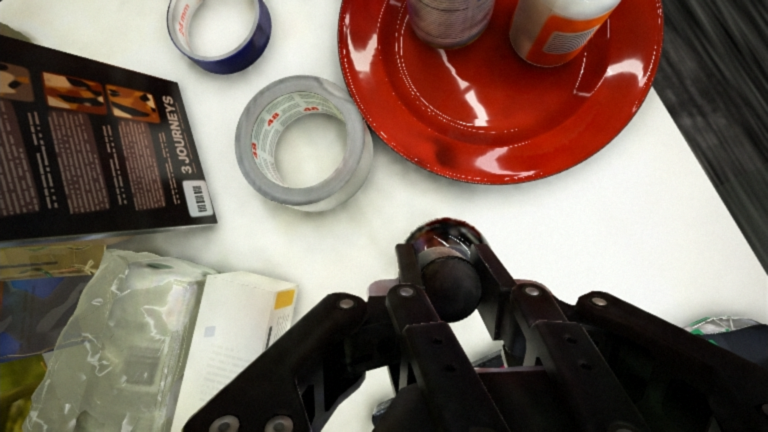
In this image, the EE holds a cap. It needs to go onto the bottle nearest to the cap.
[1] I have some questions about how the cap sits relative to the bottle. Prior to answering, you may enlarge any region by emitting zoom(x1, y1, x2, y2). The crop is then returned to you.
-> zoom(380, 230, 500, 350)
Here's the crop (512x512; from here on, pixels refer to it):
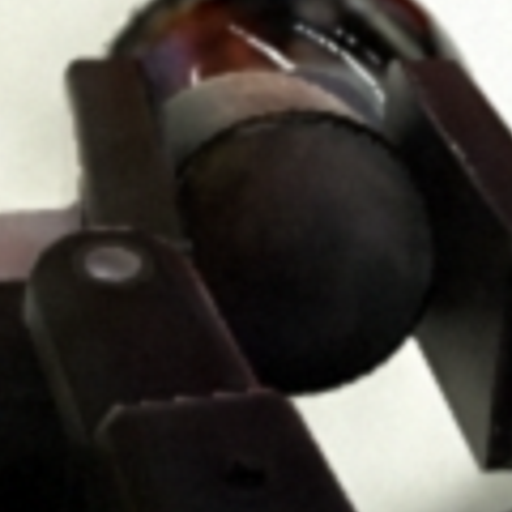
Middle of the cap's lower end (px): (250, 202)
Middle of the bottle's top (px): (298, 160)
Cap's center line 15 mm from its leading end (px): (282, 243)
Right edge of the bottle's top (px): (392, 161)
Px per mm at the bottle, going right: 8.4
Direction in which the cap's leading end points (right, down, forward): [-0.06, -0.09, 0.99]
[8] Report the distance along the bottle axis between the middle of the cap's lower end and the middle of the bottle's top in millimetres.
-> Can't tell exactly when looking along the axis: probably 28 to 50 mm. A look from the side would help.
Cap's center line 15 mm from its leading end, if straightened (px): (255, 214)
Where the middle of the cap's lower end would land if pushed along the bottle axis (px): (239, 179)
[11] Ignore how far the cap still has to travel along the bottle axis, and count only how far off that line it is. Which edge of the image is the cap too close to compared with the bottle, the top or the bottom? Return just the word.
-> bottom
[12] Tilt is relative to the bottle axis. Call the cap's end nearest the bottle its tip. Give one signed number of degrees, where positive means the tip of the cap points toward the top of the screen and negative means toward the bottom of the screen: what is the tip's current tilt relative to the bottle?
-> 10.0
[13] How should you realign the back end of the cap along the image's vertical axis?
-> Tilt it up
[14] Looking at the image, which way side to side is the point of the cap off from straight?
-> Left
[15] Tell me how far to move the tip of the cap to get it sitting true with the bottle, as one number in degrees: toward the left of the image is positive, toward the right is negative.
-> -9.3°
